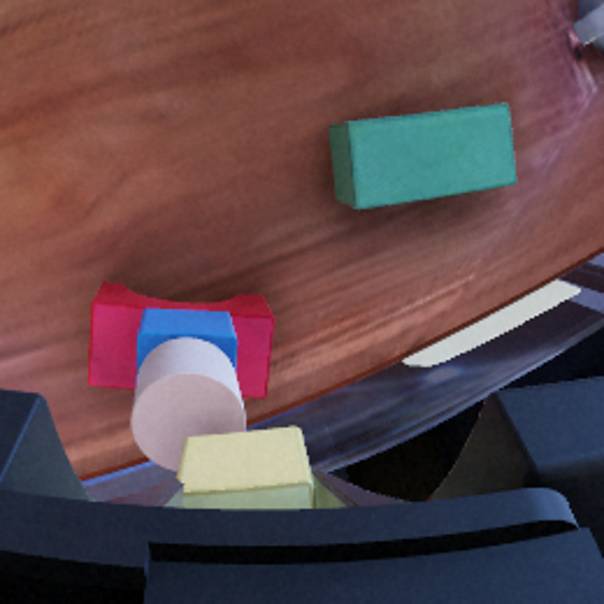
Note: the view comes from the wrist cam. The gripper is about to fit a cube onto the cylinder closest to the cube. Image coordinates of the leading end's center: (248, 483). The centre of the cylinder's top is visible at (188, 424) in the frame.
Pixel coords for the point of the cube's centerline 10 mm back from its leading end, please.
(249, 503)
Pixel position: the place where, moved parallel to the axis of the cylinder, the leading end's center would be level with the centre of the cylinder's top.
(246, 472)
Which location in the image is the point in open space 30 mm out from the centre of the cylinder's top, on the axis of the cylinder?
(191, 482)
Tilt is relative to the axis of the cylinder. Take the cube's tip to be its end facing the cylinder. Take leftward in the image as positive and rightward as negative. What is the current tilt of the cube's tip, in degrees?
-6°
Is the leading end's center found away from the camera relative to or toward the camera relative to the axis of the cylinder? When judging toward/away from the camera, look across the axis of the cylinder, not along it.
Away
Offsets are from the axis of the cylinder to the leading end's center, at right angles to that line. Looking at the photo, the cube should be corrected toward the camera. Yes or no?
Yes
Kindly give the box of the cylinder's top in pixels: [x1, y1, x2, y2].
[130, 372, 246, 473]
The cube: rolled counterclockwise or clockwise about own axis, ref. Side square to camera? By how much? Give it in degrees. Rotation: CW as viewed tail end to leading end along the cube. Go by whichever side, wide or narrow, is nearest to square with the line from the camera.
Counterclockwise, 7°
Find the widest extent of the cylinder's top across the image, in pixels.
116 px
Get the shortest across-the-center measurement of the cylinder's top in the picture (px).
100 px
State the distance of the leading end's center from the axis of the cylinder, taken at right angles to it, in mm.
20 mm
